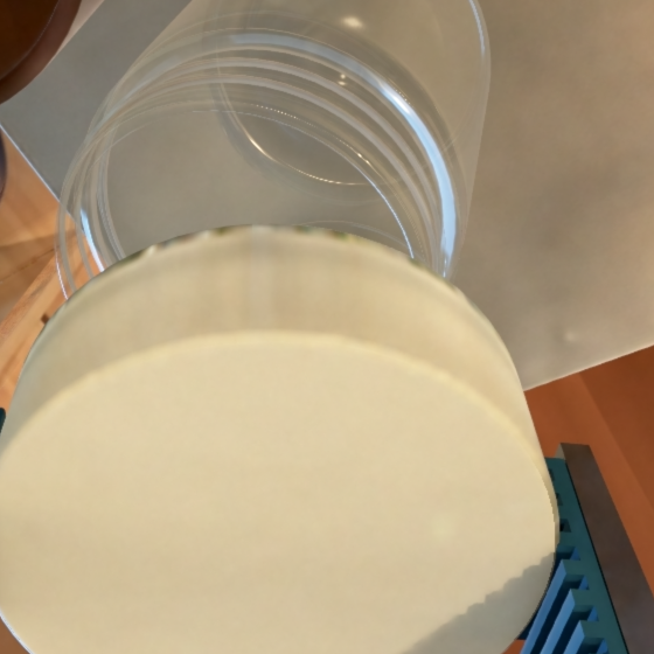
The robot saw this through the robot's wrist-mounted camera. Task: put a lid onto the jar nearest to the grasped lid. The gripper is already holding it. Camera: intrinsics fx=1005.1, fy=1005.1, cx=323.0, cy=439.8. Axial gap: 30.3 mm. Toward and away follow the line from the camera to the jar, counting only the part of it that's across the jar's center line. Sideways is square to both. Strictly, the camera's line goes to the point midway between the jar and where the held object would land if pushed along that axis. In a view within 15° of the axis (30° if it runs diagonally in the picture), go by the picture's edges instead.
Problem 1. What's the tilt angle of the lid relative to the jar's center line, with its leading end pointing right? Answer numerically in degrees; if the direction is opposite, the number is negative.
-12
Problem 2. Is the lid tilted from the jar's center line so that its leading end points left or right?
left
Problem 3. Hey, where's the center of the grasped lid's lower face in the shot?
(272, 449)
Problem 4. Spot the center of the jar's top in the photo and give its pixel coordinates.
(238, 287)
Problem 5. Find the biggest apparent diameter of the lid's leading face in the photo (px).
509 px
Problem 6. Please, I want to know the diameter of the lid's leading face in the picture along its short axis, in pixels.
390 px
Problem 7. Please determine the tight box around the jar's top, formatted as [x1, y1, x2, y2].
[53, 96, 430, 438]
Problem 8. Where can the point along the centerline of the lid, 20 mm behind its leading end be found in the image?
(272, 571)
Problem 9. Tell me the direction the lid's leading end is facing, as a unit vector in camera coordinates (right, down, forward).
[-0.04, -0.64, 0.76]
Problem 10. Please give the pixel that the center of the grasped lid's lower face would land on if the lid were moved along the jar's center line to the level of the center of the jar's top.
(318, 315)
